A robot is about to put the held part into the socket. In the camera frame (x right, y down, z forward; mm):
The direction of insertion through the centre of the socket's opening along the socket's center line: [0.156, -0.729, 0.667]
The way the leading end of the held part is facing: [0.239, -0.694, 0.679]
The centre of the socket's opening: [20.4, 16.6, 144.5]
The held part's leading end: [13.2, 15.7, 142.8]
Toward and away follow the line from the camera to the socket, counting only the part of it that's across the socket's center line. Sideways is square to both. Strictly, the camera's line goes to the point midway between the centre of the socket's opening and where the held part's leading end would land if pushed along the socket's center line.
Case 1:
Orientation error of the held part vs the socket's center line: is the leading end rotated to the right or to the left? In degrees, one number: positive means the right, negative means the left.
+5
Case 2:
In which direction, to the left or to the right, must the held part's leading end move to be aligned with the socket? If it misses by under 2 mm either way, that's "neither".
right
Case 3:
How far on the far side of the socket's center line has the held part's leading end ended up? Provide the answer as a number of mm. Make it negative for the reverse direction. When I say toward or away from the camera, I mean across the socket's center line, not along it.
-2.1
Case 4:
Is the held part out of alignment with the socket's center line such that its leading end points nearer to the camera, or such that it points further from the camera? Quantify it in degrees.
further, 2 deg
